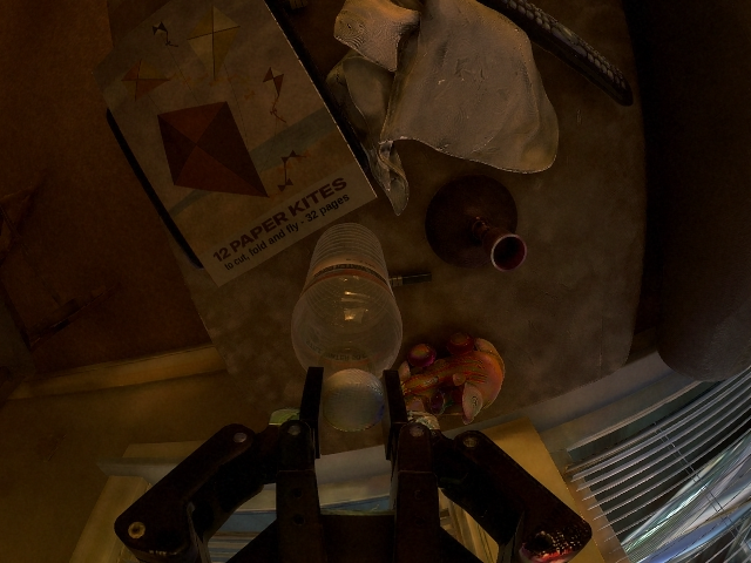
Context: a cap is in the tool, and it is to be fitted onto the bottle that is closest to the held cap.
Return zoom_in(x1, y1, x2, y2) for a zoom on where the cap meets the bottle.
zoom_in(290, 330, 410, 450)
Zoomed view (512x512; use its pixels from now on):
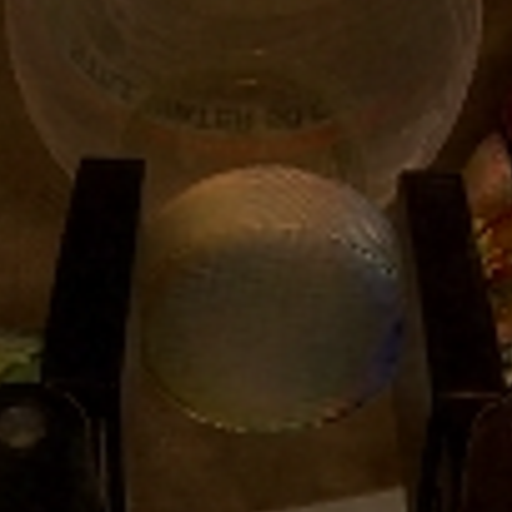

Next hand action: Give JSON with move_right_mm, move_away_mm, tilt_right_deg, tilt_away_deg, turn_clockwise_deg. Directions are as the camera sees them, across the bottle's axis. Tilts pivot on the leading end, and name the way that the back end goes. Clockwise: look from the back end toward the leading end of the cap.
{"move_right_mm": -3.1, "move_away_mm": 0.0, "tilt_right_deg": 0, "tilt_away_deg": 4, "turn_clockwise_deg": 0}
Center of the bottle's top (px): (240, 230)
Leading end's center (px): (269, 276)
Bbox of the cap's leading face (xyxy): [132, 165, 407, 376]
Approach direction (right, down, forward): [-0.06, -0.41, 0.91]
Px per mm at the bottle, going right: 9.1
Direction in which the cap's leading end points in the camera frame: [-0.07, -0.34, 0.94]
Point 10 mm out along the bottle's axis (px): (239, 291)

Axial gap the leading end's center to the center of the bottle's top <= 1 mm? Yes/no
No
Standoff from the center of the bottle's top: 7.7 mm
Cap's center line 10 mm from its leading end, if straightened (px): (270, 341)
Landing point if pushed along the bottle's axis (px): (268, 230)
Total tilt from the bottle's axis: 4 degrees
